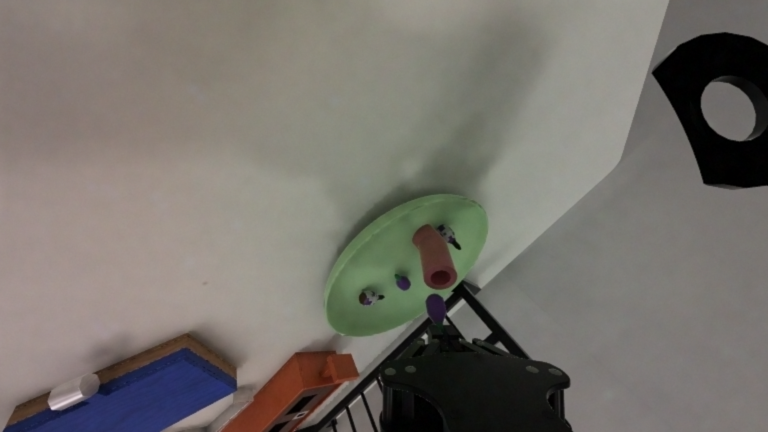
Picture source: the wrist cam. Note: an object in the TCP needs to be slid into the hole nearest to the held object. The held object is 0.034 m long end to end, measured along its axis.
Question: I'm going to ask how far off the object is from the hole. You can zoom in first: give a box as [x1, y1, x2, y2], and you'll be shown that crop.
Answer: [380, 260, 480, 360]
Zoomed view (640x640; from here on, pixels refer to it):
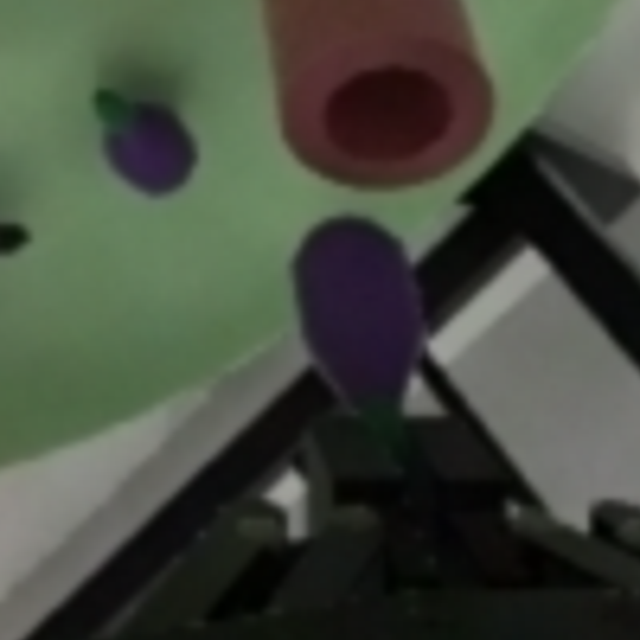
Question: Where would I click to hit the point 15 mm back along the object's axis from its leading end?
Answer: (366, 344)
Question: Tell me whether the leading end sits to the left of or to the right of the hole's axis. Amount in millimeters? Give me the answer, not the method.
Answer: 9.0 mm left
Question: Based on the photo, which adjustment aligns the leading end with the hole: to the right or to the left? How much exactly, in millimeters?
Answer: 9.0 mm right
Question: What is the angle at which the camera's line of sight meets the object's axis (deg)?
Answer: 56
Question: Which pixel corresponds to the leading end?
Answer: (344, 238)
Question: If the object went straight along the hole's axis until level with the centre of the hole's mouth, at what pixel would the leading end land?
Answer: (331, 173)
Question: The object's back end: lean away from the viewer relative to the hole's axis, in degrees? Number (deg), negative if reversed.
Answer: 7
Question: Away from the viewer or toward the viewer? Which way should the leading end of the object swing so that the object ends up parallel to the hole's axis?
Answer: Away
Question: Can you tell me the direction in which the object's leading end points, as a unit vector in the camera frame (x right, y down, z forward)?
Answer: [-0.01, -0.60, 0.80]
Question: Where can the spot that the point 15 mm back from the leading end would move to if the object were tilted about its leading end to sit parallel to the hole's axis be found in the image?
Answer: (363, 335)
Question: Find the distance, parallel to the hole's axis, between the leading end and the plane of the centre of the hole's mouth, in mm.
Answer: 11.2 mm
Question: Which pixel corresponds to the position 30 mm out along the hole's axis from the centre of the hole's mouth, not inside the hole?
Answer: (434, 301)
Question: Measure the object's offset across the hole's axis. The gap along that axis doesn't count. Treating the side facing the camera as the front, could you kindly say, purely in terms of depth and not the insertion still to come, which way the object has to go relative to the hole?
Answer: Toward the front
